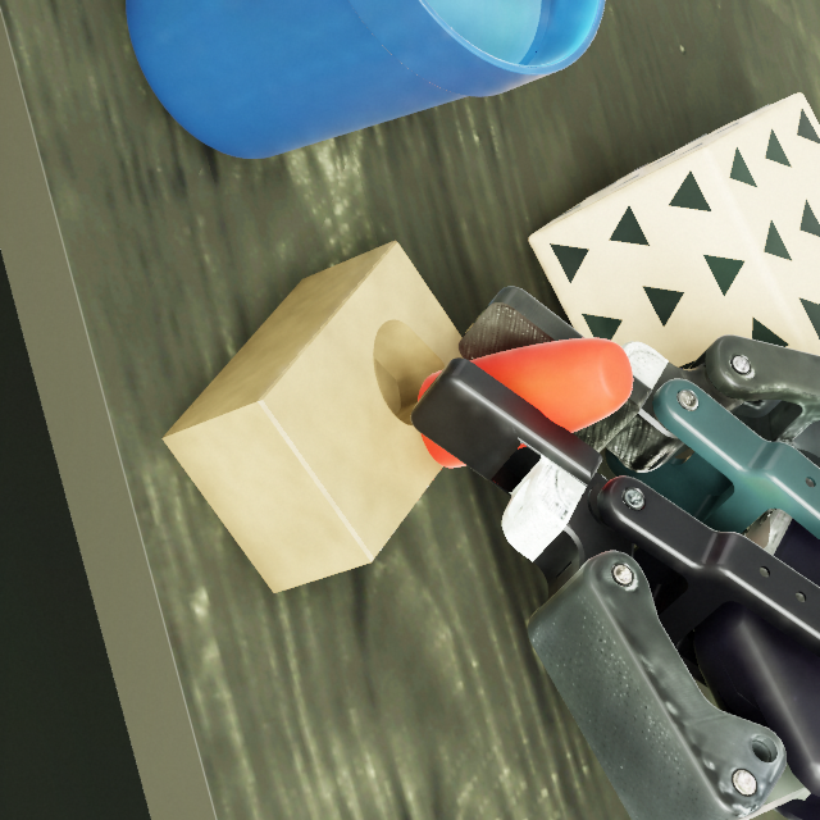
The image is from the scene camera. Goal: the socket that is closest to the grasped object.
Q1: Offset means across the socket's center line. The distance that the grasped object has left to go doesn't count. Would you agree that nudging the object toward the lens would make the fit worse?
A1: No
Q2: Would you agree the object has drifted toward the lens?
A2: No
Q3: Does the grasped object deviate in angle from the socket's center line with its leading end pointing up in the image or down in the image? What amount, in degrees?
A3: Up, 2 deg
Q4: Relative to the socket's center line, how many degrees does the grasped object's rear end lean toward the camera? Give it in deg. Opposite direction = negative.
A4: 5
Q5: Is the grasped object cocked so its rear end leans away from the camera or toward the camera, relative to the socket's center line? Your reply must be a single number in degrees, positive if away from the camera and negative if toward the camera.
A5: -5
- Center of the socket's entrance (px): (409, 373)
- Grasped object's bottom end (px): (449, 420)
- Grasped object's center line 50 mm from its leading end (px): (619, 372)
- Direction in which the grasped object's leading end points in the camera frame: [-0.68, 0.20, 0.71]
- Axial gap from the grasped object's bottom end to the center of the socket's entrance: 1.1 mm
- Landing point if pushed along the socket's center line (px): (446, 422)
